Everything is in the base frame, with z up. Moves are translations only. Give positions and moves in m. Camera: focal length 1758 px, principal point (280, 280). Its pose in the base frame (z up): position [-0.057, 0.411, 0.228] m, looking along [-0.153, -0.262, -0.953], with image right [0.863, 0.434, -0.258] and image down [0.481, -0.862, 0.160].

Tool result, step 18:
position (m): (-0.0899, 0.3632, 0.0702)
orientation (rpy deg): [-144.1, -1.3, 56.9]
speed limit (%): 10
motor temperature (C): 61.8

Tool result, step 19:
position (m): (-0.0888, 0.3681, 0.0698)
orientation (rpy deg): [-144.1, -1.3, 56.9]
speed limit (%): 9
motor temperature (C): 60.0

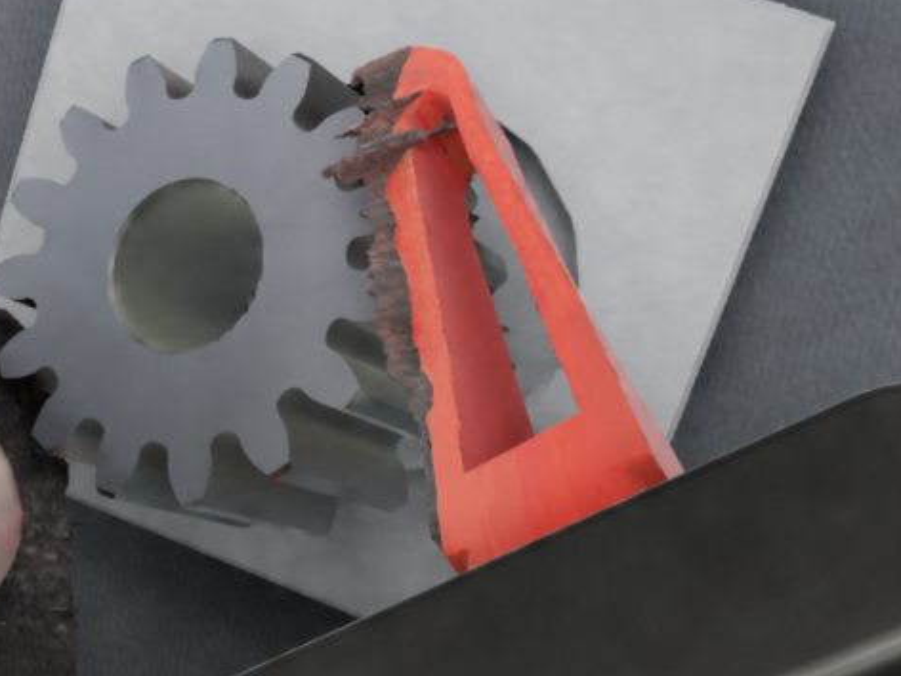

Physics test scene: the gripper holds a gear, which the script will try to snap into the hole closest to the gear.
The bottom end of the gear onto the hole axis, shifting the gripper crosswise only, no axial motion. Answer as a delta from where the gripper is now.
(0.0004, -0.0007, 0.0000)

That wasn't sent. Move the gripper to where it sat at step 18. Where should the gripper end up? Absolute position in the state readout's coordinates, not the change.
(-0.0899, 0.3632, 0.0702)
